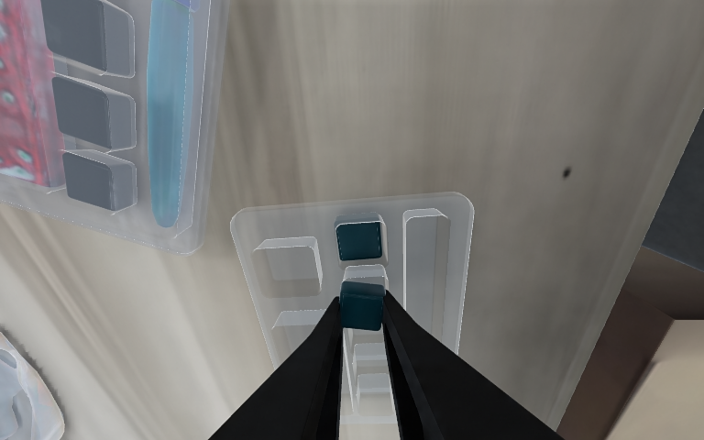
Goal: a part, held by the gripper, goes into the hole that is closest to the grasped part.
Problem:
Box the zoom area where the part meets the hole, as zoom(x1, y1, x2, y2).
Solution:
zoom(300, 240, 400, 340)
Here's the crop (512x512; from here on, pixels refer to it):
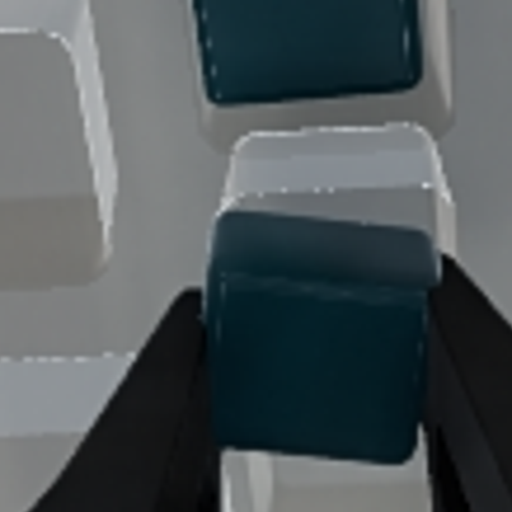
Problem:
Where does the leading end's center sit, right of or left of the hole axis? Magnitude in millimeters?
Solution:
3 mm left
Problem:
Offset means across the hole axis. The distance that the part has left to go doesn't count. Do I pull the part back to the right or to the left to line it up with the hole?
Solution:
right
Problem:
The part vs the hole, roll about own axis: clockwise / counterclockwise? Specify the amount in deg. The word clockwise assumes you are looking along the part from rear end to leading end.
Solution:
11° clockwise
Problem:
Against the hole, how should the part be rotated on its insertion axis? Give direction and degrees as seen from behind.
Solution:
Anticlockwise 11°
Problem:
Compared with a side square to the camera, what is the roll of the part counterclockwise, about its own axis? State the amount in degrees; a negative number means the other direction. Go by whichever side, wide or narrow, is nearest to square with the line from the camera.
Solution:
-7
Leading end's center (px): (314, 299)
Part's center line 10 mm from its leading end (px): (314, 376)
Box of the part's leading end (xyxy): [198, 197, 437, 395]
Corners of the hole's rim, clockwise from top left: (210, 199), (456, 186), (463, 384), (235, 394)
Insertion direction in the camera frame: [0.03, -0.38, 0.93]
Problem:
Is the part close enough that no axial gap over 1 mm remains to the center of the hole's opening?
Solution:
Yes
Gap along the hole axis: 1 mm
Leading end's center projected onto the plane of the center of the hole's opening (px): (314, 294)
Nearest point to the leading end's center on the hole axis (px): (341, 299)
